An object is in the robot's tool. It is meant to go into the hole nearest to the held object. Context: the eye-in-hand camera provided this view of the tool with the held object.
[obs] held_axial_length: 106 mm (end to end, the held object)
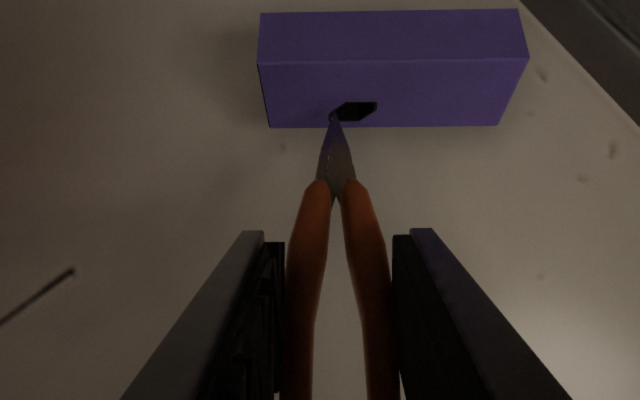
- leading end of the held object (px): (333, 110)
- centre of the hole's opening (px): (352, 112)
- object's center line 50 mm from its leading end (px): (338, 285)
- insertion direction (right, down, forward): [0.01, -0.88, 0.47]
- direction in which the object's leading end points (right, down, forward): [0.00, -0.75, 0.66]
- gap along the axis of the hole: 3.6 mm
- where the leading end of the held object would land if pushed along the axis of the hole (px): (333, 99)
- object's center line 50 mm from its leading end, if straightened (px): (335, 310)
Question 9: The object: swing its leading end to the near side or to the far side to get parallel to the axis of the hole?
near side
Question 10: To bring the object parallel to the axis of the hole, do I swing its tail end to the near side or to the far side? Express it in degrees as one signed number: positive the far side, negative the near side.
14
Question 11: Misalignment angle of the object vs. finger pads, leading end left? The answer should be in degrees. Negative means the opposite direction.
0
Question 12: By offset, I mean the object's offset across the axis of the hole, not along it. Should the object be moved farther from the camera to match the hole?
Yes
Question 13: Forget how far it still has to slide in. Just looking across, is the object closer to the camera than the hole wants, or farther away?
closer
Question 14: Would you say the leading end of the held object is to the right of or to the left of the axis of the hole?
left
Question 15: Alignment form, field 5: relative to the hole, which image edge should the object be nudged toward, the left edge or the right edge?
Right edge
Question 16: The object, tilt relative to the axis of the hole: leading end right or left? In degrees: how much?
left, 1°
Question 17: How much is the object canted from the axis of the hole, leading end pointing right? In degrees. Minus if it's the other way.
-1
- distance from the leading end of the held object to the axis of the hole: 7.1 mm
